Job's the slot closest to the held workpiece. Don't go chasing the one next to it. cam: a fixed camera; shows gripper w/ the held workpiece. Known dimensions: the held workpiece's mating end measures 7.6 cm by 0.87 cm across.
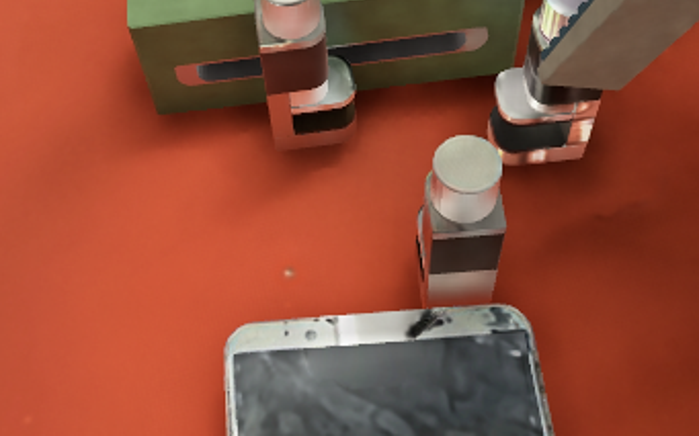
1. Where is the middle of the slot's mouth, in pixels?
[330, 57]
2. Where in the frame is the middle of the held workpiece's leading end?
[374, 316]
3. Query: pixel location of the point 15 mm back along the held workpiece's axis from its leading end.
[380, 375]
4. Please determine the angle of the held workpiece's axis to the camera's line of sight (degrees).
69°
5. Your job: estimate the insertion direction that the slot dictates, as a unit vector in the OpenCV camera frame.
[-0.06, -0.84, 0.53]
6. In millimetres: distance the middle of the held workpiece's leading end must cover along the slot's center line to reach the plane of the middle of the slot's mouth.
77.9 mm
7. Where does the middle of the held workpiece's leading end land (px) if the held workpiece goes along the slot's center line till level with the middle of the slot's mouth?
[336, 61]
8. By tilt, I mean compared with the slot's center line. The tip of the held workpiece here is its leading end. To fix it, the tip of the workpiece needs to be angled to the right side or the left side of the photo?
It needs to be angled to the left side.
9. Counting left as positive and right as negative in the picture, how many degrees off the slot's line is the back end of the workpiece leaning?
2°
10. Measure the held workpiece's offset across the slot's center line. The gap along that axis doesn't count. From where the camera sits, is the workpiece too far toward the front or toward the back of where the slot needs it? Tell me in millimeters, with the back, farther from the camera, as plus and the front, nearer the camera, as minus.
+2.7 mm
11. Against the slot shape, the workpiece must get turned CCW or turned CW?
CCW
